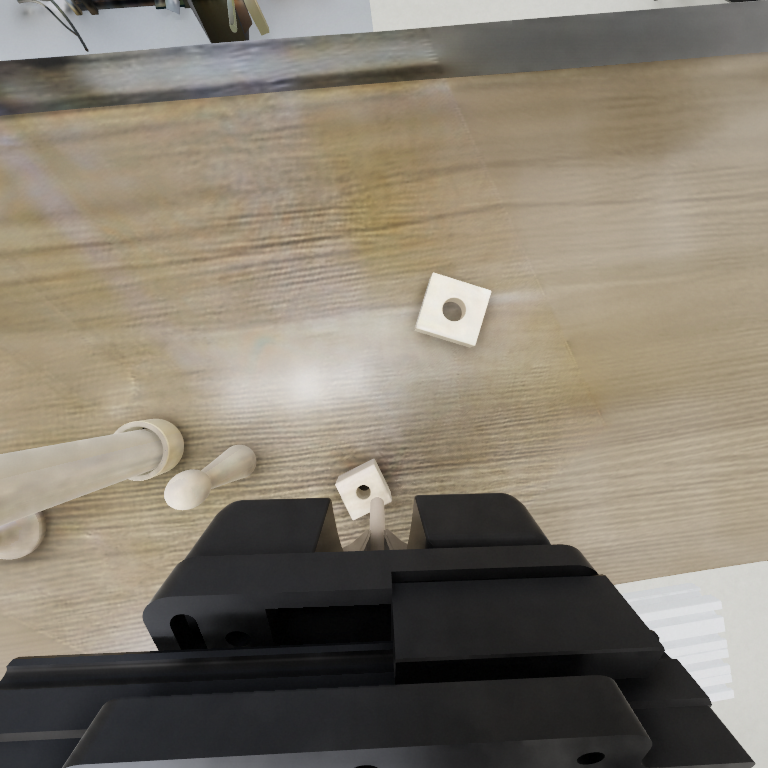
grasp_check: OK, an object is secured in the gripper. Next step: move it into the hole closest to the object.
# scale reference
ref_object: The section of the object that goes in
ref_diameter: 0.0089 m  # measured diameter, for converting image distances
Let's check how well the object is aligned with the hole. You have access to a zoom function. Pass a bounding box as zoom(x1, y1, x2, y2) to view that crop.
zoom(320, 460, 420, 560)
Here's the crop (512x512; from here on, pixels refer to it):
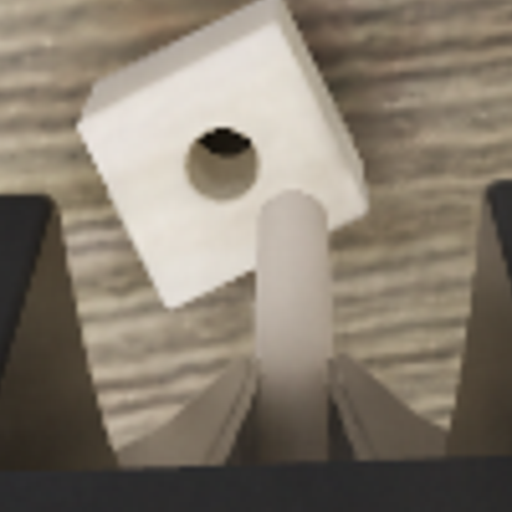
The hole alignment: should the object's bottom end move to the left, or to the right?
Left
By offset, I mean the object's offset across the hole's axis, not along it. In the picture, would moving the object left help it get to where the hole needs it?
Yes
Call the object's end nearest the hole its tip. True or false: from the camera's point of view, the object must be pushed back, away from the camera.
False
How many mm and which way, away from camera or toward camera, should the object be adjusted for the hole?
1.3 mm toward the camera.
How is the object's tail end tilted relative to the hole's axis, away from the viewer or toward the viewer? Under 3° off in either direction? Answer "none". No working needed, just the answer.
Away
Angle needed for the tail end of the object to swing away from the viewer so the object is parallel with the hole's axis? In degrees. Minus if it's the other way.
-21.5
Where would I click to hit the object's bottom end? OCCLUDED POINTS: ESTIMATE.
(292, 215)
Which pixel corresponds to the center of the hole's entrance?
(222, 166)
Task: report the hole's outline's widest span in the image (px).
74 px
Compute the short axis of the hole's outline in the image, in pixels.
71 px
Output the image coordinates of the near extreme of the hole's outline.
(224, 129)
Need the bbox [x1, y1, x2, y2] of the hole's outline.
[186, 130, 259, 202]
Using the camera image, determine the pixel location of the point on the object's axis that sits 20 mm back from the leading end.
(292, 357)
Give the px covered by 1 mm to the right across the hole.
7.5
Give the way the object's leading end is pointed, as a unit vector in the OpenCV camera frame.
[-0.02, -0.36, 0.93]
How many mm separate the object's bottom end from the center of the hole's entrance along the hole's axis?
11.1 mm
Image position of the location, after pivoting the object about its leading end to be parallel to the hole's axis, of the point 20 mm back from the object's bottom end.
(294, 298)
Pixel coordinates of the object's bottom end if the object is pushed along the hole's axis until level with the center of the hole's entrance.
(292, 178)
